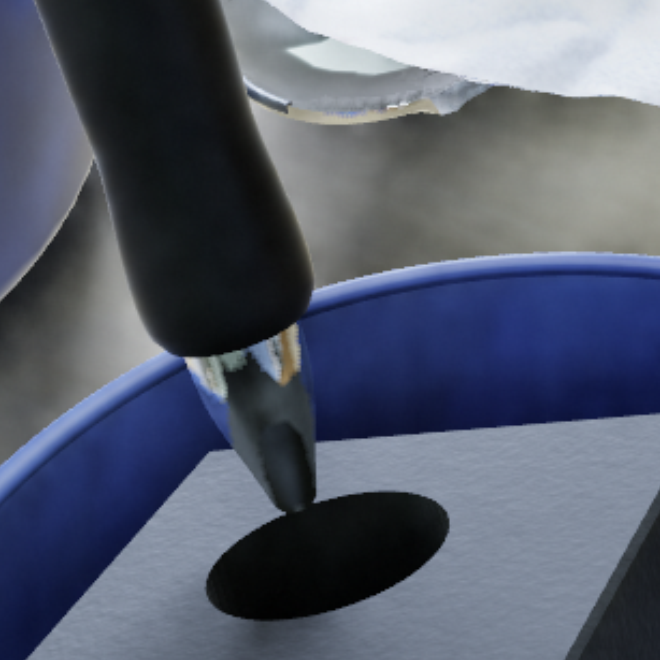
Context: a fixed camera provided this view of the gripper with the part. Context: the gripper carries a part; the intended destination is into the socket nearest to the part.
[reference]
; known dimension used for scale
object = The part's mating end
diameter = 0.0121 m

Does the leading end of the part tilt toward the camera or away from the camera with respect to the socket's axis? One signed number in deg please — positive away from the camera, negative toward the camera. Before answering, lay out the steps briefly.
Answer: Leading end at (297, 503)
30 mm back along its center line: (163, 101)
If it were straight, that would be at (168, 98)
The difference has a component of 1.6 px toward the camera
At about 3.94 px/mm, that's 1.6 / 3.94 = 0.4 mm
Its rear end leans asin(0.4 / 30) = 1° that way, so its leading end points away from the camera
=> 1

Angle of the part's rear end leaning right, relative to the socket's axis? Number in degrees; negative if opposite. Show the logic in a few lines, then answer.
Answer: Leading end at (297, 503)
30 mm back along its center line: (163, 101)
If it were straight, that would be at (168, 98)
The difference has a component of 6.6 px left
At about 15.56 px/mm, that's 6.6 / 15.56 = 0.4 mm
Its rear end leans asin(0.4 / 30) = 1° that way, so its leading end points right
=> -1

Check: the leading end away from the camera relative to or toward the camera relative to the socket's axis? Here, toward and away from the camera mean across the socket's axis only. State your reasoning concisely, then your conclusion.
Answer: Leading end at (297, 503), socket at (327, 553)
Gap along the axis ≈ 2.3 mm
Pushed straight in, it lands at (306, 533)
Its miss has a component of 25.5 px away from the camera
Scale that way ≈ 6.2 px/mm
Offset = 25.5 / 6.2 = 4.1 mm
=> away

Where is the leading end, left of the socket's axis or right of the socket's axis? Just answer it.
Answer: left

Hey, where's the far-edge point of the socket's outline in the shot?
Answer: (311, 504)

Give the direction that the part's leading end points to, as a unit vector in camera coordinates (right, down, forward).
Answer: [0.27, 0.90, 0.35]

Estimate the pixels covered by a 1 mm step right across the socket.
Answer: 14.9
